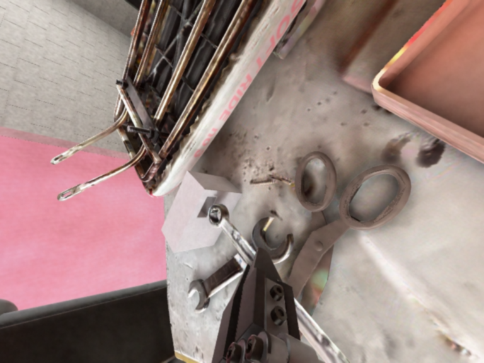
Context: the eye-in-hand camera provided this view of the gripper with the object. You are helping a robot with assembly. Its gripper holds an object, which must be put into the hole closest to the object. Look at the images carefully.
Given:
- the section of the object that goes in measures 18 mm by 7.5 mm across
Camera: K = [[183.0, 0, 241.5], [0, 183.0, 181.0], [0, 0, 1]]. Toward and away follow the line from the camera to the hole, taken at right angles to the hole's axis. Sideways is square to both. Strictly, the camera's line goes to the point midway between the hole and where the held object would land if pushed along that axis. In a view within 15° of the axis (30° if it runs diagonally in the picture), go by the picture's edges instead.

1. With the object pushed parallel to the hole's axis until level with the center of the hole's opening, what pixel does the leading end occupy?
[209, 205]

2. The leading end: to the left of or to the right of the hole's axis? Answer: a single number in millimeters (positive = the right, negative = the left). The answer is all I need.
2.9

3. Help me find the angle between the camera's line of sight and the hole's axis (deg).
51°

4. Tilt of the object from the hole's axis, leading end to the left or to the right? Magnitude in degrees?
Right, 1°

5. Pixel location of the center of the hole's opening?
[206, 207]

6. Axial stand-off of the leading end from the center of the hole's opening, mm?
4.2 mm

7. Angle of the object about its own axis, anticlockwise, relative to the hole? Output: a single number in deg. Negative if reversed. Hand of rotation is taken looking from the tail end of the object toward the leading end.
6

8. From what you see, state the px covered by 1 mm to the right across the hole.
1.2

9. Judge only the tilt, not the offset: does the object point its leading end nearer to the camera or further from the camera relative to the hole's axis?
Nearer

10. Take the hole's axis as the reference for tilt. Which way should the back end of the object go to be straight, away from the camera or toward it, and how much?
Toward the camera, 2 degrees.

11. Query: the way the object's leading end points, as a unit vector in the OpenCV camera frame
[-0.61, -0.54, 0.58]

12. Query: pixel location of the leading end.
[212, 208]

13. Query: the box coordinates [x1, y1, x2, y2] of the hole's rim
[196, 196, 216, 217]

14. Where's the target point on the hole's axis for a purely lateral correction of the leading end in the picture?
[209, 210]

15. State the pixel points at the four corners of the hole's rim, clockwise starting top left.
[207, 196], [216, 197], [206, 217], [196, 217]

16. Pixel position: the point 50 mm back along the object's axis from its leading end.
[251, 255]

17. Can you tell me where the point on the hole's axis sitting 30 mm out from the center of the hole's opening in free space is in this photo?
[227, 231]
